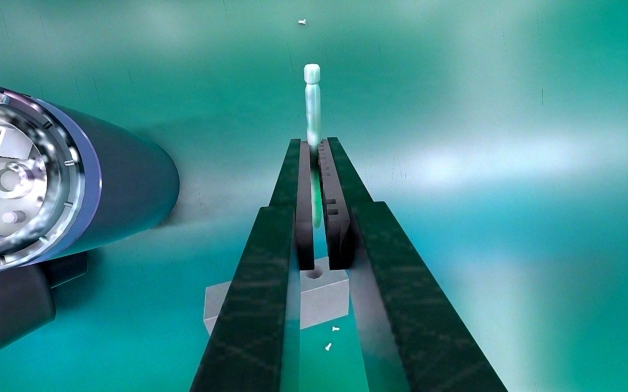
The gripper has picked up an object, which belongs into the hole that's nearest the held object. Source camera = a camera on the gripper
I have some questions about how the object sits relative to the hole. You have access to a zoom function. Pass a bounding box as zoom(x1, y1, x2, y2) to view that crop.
zoom(240, 150, 400, 310)
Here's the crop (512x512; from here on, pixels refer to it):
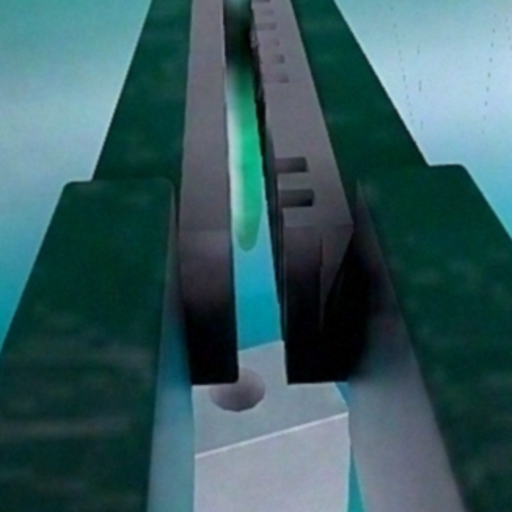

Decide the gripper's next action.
Tilt the object's tail end 8 degrees away from the camera, pivoting on its leading end. Move the object 3 mm left. Then push it straight in.
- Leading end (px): (247, 256)
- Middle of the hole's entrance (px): (236, 388)
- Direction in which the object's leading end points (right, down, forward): [0.03, 0.78, 0.62]
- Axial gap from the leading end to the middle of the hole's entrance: 28 mm
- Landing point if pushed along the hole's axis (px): (253, 391)
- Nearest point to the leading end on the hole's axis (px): (228, 254)
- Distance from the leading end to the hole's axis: 3 mm
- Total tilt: 8 degrees
